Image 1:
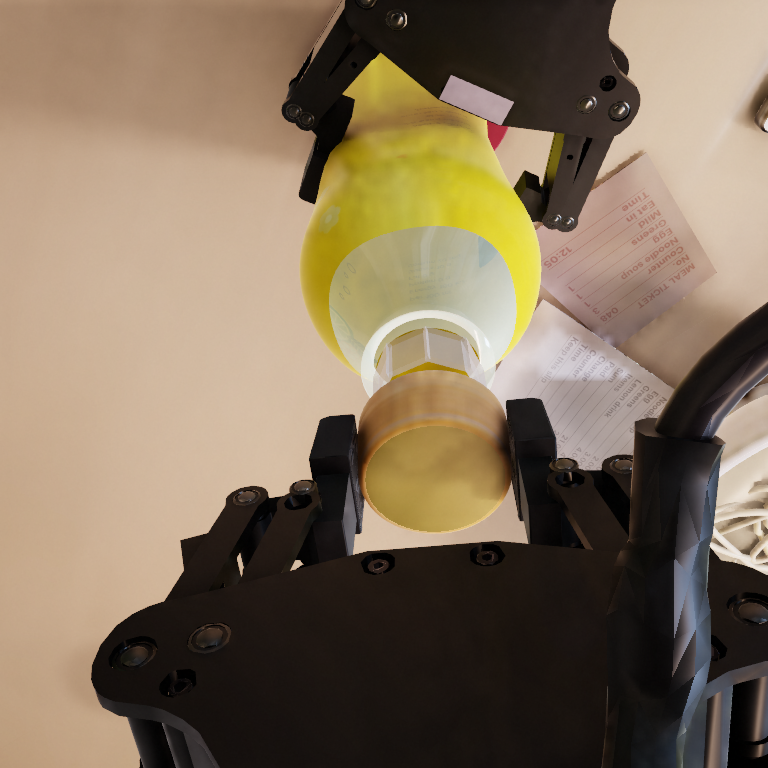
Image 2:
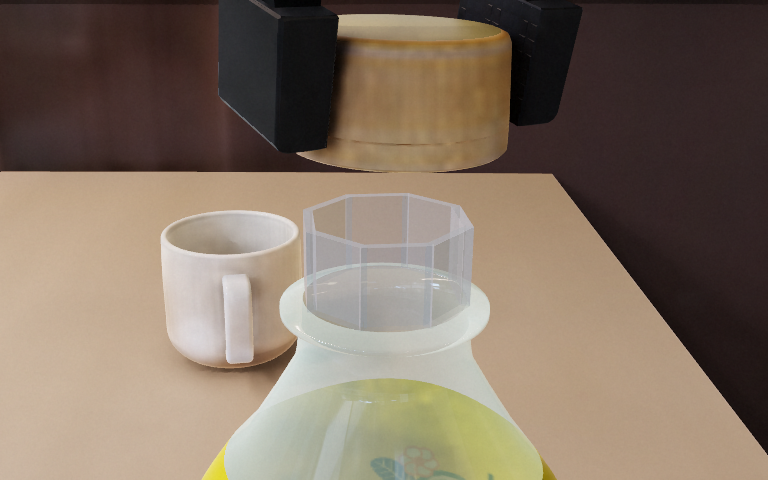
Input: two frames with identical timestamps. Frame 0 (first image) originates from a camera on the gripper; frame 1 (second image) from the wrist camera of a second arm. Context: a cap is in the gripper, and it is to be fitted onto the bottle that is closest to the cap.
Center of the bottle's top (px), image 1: [430, 404]
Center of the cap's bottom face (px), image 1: [432, 430]
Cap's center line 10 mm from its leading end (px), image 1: [434, 460]
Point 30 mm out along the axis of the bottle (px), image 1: [437, 495]
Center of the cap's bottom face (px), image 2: [395, 143]
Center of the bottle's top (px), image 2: [386, 217]
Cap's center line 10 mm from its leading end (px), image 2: [397, 72]
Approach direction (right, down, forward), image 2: [-0.02, 0.94, 0.35]
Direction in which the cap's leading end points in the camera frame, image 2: [-0.03, 0.94, 0.34]
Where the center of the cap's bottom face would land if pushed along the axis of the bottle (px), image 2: [393, 221]
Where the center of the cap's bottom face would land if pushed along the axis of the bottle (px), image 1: [429, 397]

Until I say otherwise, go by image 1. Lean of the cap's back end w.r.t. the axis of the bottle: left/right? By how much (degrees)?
Left, 1°

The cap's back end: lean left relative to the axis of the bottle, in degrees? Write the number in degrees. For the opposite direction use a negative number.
1

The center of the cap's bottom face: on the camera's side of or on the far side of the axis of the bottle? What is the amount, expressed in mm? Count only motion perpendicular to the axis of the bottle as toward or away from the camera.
Camera's side, 1.9 mm

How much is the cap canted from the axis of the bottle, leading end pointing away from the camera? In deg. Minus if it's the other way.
0
